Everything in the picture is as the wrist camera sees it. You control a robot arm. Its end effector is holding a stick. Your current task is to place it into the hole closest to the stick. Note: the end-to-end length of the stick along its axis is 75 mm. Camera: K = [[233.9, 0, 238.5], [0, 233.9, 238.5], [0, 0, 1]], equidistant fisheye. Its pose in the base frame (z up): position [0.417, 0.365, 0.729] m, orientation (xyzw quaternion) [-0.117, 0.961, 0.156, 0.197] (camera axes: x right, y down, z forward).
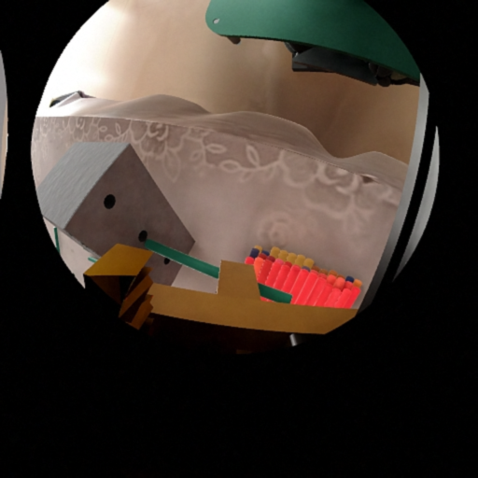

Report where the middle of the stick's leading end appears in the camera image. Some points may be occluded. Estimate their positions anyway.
[147, 243]
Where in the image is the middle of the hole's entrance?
[142, 236]
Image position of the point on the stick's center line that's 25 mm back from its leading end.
[186, 260]
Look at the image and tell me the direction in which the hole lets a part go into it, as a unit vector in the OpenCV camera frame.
[-0.89, -0.29, 0.34]
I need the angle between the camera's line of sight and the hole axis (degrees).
48
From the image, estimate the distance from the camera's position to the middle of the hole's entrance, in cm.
12.2 cm
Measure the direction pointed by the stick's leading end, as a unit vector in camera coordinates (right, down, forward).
[-0.90, -0.30, 0.32]
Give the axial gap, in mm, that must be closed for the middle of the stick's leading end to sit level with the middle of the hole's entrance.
2.4 mm
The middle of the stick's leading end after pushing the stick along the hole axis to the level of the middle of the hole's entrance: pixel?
[144, 242]
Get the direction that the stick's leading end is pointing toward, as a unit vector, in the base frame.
[1.00, -0.02, 0.02]
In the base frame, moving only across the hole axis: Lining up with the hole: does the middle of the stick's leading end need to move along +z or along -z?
+z
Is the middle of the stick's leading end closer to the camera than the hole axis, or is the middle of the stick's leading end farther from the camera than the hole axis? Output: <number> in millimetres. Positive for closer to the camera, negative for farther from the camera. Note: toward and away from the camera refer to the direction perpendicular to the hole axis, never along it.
-2.8
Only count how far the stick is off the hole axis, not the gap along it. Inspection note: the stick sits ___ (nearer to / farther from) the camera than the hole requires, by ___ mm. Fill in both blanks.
Farther from, 2.8 mm
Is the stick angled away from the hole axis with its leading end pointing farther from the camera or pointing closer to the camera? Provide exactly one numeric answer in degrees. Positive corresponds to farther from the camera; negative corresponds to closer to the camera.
-2
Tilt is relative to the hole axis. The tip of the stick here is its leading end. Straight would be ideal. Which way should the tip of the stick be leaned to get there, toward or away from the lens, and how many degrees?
Away from the lens, 2°
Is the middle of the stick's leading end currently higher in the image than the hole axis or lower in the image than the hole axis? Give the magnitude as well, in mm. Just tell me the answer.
2.5 mm lower
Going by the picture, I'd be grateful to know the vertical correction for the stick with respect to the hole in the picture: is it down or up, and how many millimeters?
Up, 2.5 mm
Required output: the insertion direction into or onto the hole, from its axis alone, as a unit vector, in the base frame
[1.00, 0.00, 0.00]
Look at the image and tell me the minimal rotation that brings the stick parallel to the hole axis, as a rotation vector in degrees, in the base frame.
[0, 1, 1]
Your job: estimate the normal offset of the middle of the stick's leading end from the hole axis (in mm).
3.8
